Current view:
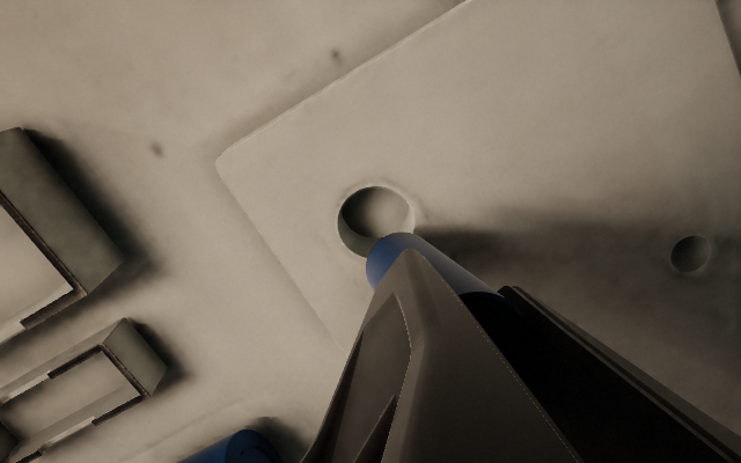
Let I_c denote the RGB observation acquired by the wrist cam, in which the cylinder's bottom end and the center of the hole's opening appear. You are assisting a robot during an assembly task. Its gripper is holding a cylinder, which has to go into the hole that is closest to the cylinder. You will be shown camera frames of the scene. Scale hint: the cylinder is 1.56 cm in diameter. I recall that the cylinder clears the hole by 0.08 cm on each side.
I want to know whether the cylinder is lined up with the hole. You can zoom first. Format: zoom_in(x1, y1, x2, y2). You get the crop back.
zoom_in(270, 150, 510, 390)
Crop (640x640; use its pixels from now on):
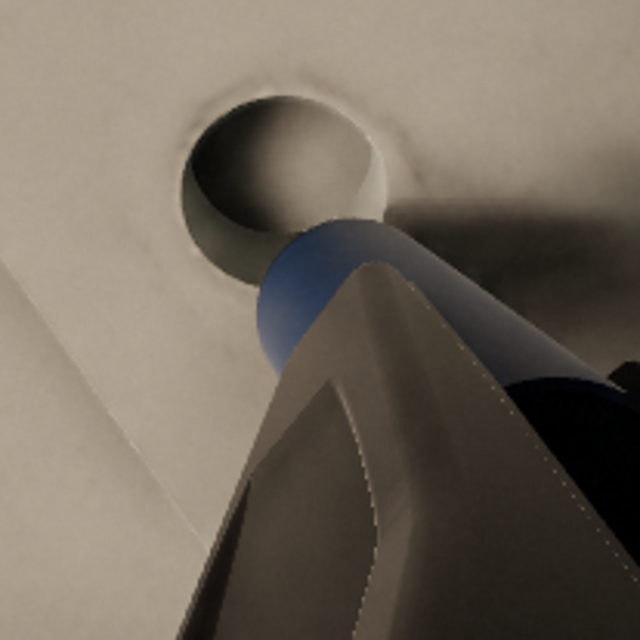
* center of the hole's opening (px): [283, 195]
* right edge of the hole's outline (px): [385, 183]

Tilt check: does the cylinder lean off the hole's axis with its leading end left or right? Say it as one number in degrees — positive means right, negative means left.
-9

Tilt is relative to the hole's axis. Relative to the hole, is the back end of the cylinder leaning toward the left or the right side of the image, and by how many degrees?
Toward the right side, 9 degrees

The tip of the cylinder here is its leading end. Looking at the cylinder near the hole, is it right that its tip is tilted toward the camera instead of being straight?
No
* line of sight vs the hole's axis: 19°
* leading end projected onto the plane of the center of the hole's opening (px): [344, 276]

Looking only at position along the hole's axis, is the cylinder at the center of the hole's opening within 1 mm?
no

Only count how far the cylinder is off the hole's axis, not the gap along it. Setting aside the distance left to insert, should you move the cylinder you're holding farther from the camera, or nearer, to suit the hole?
Nearer

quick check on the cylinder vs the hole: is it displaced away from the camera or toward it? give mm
away from the camera, 8.1 mm
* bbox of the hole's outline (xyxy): [182, 97, 384, 288]
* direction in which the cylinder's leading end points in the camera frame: [-0.14, -0.16, 0.98]
